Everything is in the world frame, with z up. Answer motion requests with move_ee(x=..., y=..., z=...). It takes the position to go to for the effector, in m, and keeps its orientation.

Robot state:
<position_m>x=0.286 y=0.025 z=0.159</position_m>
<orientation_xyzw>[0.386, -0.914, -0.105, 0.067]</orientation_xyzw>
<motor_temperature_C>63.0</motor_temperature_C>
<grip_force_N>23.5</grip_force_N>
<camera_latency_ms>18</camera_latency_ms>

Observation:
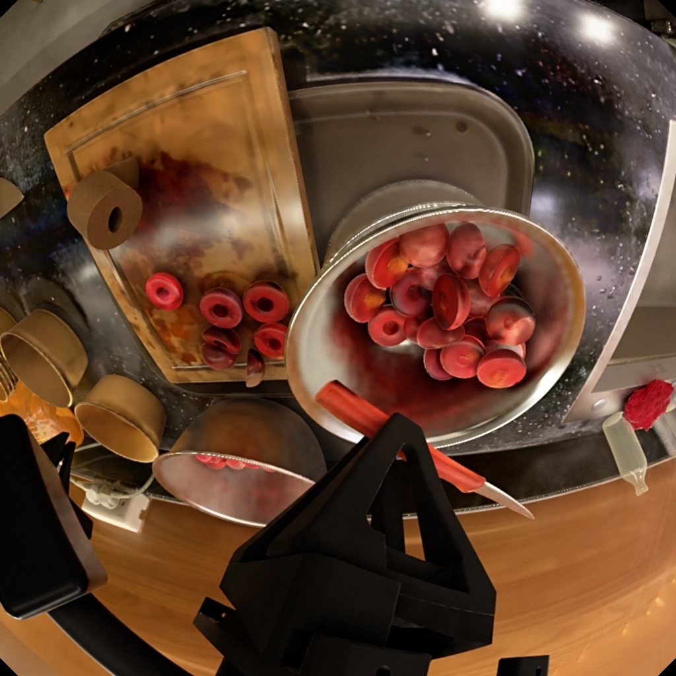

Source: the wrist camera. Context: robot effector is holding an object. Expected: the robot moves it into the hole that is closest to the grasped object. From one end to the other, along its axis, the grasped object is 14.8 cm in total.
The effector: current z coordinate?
0.159
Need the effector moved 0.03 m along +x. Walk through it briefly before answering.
Now at x=0.286 y=0.025 z=0.159
Move by x=0.030 y=0.000 z=0.000
x: 0.286 + 0.030 = 0.316
y: 0.025 + 0.000 = 0.025
z: 0.159 + 0.000 = 0.159
=> move_ee(x=0.316, y=0.025, z=0.159)
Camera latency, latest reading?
18 ms
